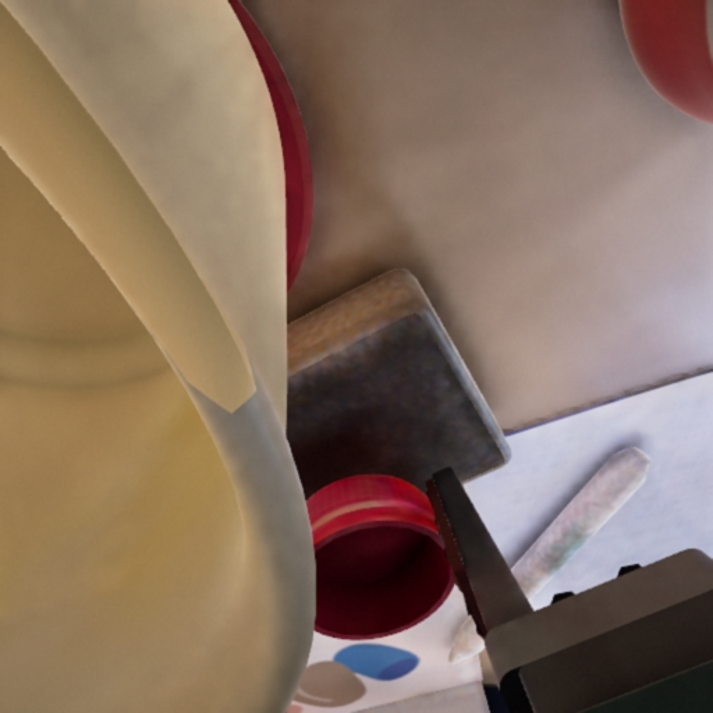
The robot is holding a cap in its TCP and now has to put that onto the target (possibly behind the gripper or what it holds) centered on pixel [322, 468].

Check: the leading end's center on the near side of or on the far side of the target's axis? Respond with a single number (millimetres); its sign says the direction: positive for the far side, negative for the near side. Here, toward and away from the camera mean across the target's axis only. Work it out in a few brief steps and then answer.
Leading end at [363, 529], target at [322, 468]
Gap along the axis ≈ 8.6 mm
Pushed straight on, it lands at [358, 502]
Its miss has a component of 39.4 px to the far side
Scale that way ≈ 2.42 px/mm
Offset = 39.4 / 2.42 = 16.3 mm
Answer: 16.3

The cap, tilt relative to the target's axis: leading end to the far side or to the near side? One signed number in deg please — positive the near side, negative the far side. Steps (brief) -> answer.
If it were straight, the cap would be seen about 56° from end-on
It's seen about 47° from end-on
Its back end leans 56 - 47 = 9° to the near side, so its leading end points to the far side
Answer: -9

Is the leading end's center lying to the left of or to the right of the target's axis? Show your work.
Leading end at [363, 529], target at [322, 468]
Gap along the axis ≈ 8.6 mm
Pushed straight on, it lands at [358, 502]
Its miss has a component of 31.9 px right
Scale that way ≈ 3.71 px/mm
Offset = 31.9 / 3.71 = 8.6 mm
Answer: right

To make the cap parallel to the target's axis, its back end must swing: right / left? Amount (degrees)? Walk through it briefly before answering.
Leading end at [363, 529]
10 mm back along its center line: [369, 559]
If it were straight, that would be at [368, 563]
The difference has a component of 0.8 px right
At about 4.02 px/mm, that's 0.8 / 4.02 = 0.2 mm
Its back end leans asin(0.2 / 10) = 1° that way, so its leading end points left
Answer: 1 deg left
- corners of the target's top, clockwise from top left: [96, 472], [421, 293], [516, 464], [257, 582]
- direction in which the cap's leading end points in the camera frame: [-0.14, -0.44, 0.89]
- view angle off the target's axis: 48 deg
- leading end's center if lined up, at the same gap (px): [324, 494]
